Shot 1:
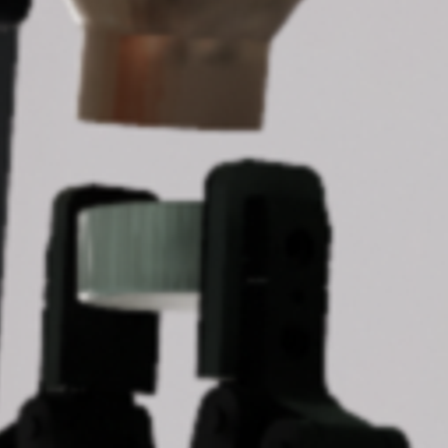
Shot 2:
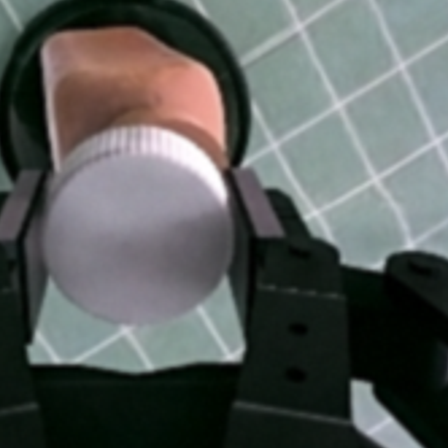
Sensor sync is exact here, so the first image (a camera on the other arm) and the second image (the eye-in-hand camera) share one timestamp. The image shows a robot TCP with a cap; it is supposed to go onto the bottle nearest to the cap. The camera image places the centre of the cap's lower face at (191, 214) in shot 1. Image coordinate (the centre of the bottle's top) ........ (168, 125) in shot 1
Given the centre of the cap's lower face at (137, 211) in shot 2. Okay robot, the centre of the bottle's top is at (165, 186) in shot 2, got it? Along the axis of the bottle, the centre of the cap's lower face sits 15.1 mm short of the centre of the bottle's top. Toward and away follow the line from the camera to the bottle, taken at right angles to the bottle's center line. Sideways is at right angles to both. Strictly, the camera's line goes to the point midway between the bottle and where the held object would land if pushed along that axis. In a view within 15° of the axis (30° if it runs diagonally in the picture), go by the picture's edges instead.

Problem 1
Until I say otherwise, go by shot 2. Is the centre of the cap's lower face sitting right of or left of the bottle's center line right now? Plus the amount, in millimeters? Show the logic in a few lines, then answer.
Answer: Leading end at (137, 211), bottle at (165, 186)
Gap along the axis ≈ 15.1 mm
Pushed straight on, it lands at (127, 189)
Its miss has a component of 34.6 px left
Scale that way ≈ 4.01 px/mm
Offset = 34.6 / 4.01 = 8.6 mm
So: left, 8.6 mm
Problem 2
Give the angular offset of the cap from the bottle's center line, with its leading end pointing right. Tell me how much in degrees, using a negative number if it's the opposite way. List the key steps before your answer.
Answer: Leading end at (137, 211)
10 mm back along its center line: (137, 230)
If it were straight, that would be at (144, 227)
The difference has a component of 8.4 px left
At about 4.71 px/mm, that's 8.4 / 4.71 = 1.8 mm
Its rear end leans asin(1.8 / 10) = 10° that way, so its leading end points right
So: 10
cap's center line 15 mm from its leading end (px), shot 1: (188, 298)
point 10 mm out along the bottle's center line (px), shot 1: (163, 181)
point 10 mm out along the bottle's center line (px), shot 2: (173, 199)
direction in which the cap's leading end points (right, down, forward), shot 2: [0.00, -0.29, 0.96]
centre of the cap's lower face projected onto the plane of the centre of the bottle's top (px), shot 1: (198, 128)
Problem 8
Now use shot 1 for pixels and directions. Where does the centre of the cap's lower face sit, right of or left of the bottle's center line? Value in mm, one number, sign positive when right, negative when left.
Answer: 5.6
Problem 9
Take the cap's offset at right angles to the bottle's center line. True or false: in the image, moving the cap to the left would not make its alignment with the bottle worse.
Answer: True
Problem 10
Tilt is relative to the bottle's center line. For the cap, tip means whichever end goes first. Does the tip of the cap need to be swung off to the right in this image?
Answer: Yes.
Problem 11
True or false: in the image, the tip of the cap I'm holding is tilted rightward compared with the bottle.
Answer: False
